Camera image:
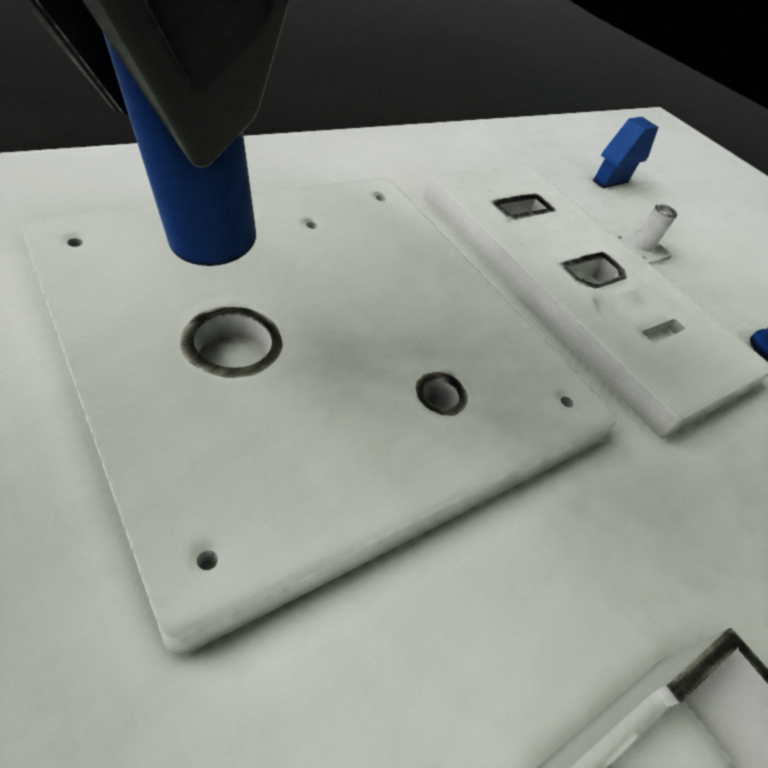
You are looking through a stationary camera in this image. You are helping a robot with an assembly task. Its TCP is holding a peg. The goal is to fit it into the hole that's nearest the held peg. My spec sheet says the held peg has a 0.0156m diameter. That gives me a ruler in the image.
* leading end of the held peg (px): (213, 237)
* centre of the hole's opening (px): (233, 339)
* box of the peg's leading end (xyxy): [168, 208, 256, 268]
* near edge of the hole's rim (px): (234, 367)
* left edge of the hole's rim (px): (193, 338)
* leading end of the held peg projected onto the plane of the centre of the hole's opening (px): (215, 348)

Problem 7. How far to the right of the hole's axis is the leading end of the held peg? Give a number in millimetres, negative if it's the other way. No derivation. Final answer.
-4

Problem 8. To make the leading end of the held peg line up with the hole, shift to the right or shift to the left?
right

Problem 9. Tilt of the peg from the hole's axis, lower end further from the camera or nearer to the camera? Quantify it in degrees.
6° further

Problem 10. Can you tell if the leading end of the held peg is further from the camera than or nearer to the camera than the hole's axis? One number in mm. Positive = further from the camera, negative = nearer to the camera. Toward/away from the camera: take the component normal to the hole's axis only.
-3

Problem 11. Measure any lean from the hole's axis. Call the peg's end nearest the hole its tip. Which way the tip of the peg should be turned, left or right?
It should be turned to the left.

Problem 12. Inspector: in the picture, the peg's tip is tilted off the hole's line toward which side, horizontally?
Right
